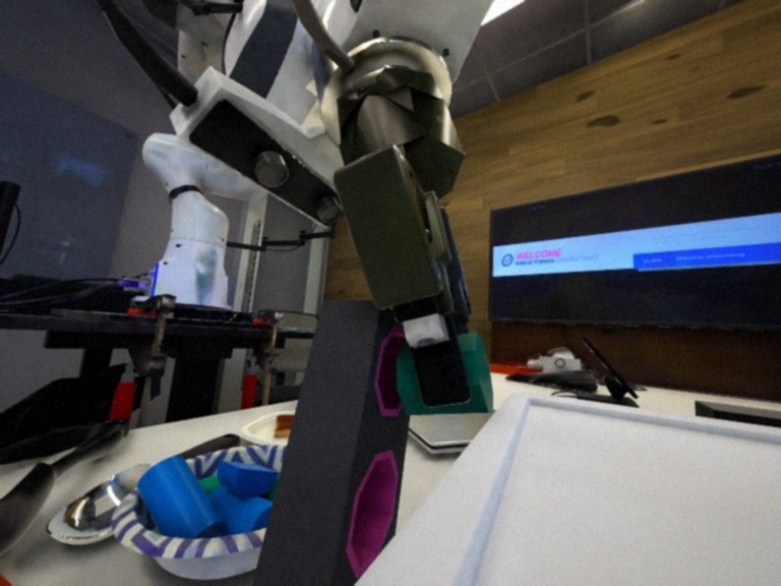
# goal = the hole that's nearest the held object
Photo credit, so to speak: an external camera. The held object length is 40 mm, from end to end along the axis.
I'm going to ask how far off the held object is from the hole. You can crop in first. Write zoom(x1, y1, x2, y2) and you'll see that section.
zoom(350, 290, 530, 470)
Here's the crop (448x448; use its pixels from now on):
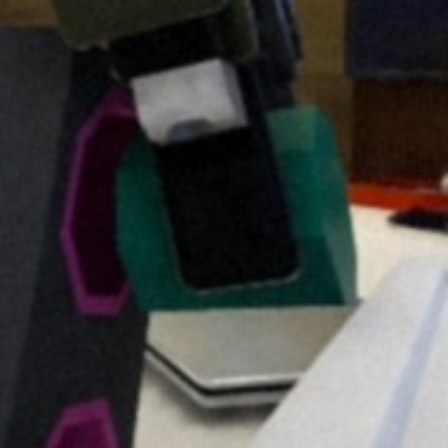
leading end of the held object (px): [151, 220]
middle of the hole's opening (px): [116, 199]
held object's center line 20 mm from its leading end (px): [239, 213]
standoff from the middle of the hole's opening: 7.8 mm
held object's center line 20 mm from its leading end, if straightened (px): [240, 233]
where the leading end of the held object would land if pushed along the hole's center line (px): [119, 216]
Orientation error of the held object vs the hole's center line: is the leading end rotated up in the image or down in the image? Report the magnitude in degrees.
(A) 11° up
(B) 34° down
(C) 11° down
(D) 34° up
C
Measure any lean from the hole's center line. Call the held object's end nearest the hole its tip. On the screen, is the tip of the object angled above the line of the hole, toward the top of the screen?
No
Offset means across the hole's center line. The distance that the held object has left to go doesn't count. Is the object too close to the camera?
No.
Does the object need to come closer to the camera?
Yes.
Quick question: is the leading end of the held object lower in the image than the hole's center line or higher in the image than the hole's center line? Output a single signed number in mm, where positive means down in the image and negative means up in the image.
3.6
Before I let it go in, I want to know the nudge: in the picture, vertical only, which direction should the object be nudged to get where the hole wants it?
Up
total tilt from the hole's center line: 12°
